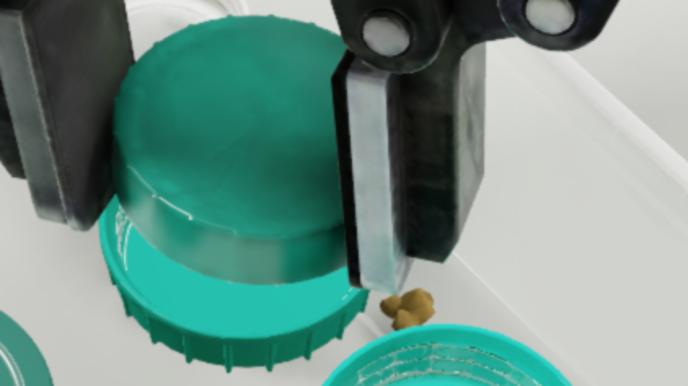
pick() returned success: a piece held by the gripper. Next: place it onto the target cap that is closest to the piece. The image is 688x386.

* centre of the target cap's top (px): (247, 214)
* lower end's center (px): (262, 166)
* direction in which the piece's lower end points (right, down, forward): [-0.19, 0.59, 0.79]
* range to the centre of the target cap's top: 21.4 cm
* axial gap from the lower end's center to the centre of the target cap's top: 3 mm
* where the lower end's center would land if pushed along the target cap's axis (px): (261, 180)
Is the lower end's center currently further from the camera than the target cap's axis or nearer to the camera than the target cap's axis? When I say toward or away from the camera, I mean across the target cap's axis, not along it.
further
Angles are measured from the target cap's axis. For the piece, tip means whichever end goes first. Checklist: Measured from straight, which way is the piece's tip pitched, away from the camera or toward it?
The tip is pitched 4.6° toward the camera.
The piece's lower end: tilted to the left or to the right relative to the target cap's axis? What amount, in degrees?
left, 1.4°
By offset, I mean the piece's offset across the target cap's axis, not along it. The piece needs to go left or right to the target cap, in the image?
Left
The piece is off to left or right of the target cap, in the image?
Right
